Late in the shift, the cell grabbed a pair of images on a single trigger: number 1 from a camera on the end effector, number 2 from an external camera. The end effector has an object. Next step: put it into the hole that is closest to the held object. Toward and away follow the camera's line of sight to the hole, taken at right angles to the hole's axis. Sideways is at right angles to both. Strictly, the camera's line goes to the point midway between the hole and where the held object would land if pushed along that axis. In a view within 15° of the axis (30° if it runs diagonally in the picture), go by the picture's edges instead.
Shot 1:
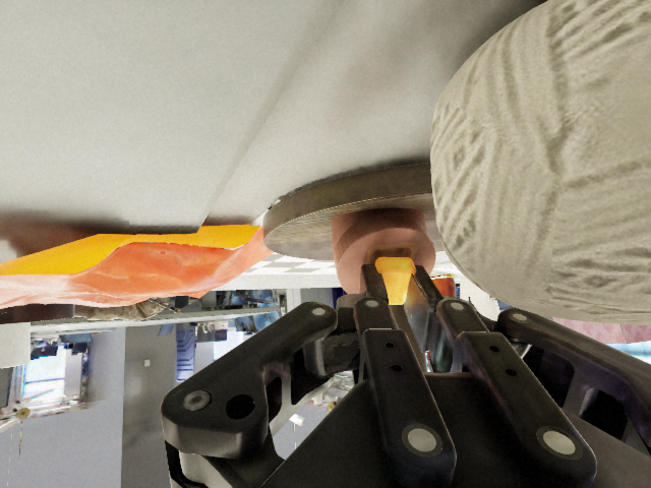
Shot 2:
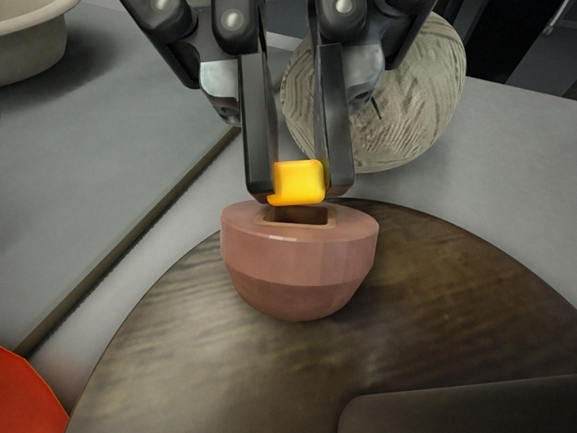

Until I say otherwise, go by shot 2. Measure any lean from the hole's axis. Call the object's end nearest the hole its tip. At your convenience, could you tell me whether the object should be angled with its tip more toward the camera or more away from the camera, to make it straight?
Away

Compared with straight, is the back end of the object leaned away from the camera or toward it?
Away from the camera

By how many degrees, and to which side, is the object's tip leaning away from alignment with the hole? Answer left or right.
9 degrees, right

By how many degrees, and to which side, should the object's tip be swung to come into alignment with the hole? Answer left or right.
9 degrees, left

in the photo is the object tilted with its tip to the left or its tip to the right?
right
